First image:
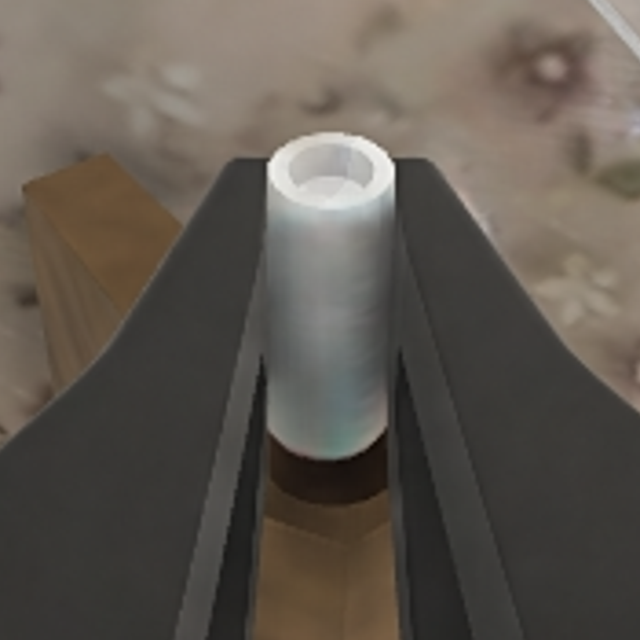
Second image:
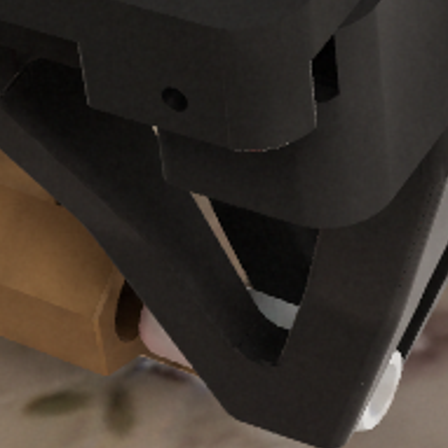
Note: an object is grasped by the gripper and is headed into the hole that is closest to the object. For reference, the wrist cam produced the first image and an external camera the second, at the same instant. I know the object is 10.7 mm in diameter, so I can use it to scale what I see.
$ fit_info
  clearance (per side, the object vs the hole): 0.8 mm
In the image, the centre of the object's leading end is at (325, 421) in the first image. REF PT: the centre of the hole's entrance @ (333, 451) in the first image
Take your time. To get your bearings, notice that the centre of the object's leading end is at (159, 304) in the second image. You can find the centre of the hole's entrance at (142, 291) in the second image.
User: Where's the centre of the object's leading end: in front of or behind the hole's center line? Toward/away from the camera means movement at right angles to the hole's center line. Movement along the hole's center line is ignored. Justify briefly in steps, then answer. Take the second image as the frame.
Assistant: The second image: leading end at (159, 304), hole at (142, 291)
The first image: leading end at (325, 421), hole at (333, 451)
Let g be the gap along the axis, d the offset away from the second image's camera, and s the offset downward in the second image
s ≈ 0.8 mm
In the second image it looks 2.3 mm out along the axis: 0.93 g + 0.38 d = 2.3
In the first image it looks -0.7 mm across the axis (right is positive): -0.65 d + 0.76 s = -0.7
Solving: g = 1.7 mm, d = 2.0 mm
Final answer: behind
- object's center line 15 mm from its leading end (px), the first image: (328, 298)
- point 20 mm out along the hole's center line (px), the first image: (336, 286)
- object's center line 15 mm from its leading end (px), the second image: (276, 349)
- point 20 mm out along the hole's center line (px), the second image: (299, 350)
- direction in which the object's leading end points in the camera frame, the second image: [-0.83, -0.36, 0.44]
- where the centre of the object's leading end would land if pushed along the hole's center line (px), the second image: (146, 299)
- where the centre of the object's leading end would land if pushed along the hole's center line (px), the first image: (325, 434)
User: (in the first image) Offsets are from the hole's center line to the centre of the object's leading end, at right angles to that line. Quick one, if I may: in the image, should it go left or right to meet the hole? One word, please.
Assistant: right
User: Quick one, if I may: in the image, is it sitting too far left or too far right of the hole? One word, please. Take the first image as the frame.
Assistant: left
